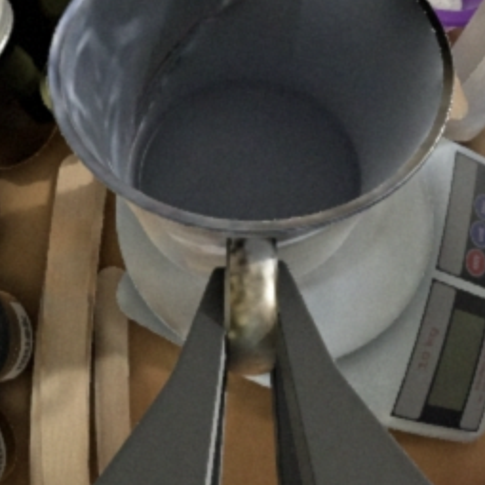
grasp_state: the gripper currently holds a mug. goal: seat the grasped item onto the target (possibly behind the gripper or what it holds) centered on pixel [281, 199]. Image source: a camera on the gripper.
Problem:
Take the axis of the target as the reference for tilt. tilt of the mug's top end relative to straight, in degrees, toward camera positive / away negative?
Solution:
-2°
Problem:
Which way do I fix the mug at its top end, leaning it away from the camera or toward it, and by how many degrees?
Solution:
Toward the camera, 2°
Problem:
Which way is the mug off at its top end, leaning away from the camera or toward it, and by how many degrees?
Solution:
Away from the camera, 2°
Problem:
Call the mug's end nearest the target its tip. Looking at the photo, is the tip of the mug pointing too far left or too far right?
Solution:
It's pointing too far right.
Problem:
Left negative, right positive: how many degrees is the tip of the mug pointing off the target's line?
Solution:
2°
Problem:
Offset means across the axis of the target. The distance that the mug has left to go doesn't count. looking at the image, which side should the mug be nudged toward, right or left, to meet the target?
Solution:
right
